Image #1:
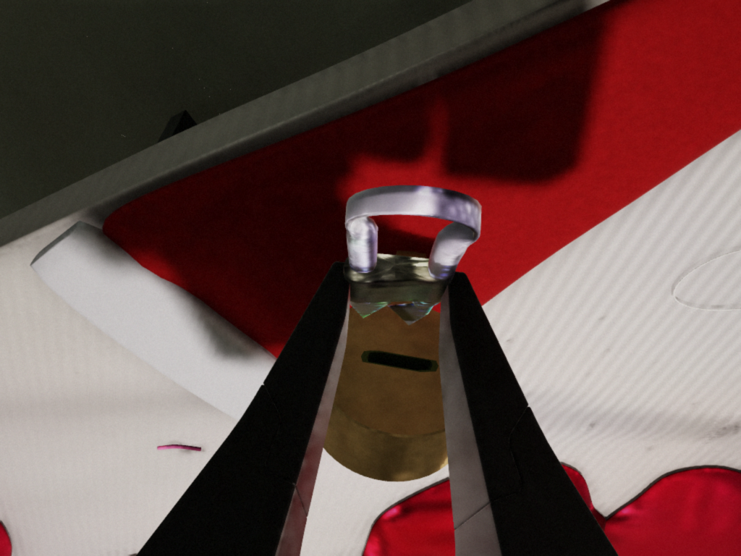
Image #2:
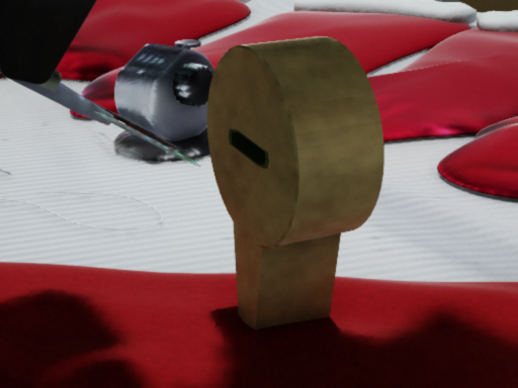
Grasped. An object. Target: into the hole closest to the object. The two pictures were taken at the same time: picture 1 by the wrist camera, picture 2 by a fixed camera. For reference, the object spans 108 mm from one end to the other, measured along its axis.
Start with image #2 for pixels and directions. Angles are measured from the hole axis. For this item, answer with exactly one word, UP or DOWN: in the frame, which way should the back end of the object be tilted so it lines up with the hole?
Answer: DOWN

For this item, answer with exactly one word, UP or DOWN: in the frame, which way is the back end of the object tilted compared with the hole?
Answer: UP

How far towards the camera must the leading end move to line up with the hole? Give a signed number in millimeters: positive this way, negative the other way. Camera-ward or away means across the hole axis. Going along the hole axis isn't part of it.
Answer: -7.3

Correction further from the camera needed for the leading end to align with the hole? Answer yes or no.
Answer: Yes

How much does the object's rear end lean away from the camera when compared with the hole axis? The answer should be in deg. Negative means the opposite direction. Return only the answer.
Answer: -16

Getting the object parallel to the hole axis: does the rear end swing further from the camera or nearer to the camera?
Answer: Further

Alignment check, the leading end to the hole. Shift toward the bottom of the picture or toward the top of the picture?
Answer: Up
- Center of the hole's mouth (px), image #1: [399, 361]
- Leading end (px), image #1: [386, 321]
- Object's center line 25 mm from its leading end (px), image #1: [389, 306]
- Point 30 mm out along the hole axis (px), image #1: [414, 297]
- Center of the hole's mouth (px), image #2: [247, 147]
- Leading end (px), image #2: [192, 159]
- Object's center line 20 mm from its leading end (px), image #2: [131, 128]
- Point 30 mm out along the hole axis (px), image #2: [146, 163]
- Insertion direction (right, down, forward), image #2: [0.89, -0.16, 0.42]
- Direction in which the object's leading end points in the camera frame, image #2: [0.72, 0.37, 0.58]
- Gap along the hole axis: 19.8 mm
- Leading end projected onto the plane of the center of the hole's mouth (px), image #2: [259, 148]
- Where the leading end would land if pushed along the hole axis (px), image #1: [377, 363]
